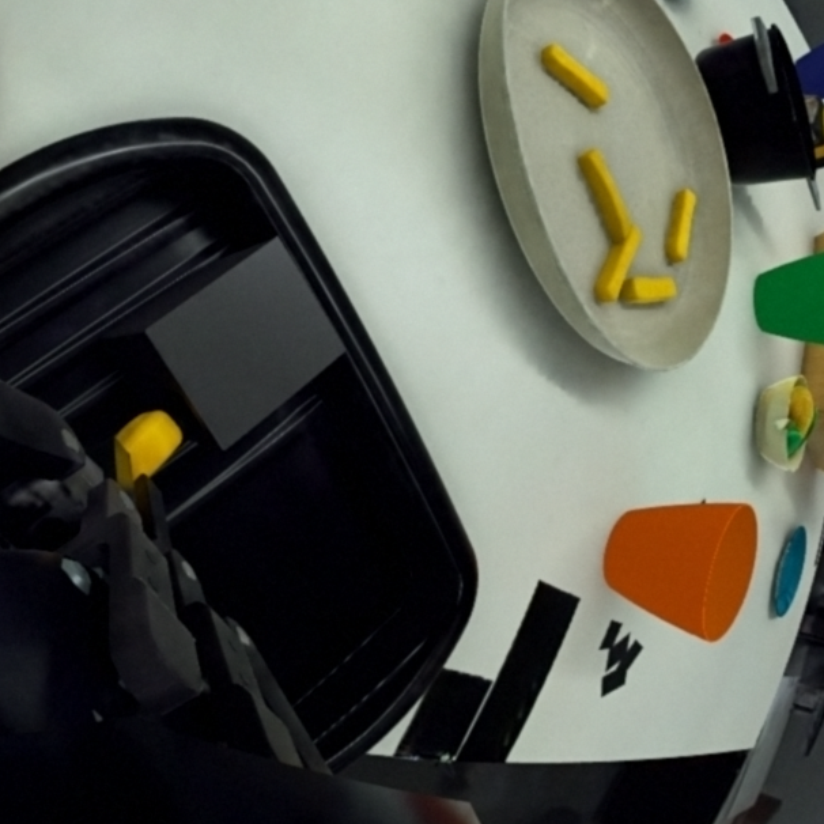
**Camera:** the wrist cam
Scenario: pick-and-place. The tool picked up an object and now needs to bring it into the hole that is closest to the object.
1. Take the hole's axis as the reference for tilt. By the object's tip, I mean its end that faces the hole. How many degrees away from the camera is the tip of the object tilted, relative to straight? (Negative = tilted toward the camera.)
11°

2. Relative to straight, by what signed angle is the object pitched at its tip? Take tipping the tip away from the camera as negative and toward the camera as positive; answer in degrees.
-11°

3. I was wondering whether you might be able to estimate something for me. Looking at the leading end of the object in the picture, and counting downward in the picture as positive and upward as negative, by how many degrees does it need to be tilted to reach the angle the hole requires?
+9°

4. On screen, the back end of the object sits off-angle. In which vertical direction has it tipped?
Down

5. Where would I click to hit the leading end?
(167,421)

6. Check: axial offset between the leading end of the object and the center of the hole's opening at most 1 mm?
No

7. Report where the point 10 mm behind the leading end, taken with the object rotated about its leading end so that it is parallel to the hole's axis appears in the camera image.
(139,442)

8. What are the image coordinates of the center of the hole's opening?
(183,410)

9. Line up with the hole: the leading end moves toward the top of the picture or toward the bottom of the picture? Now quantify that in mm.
0.2 mm down

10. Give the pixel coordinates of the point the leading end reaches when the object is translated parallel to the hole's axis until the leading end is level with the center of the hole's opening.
(182,410)

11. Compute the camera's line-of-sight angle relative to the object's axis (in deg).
67

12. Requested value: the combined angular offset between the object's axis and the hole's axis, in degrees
14
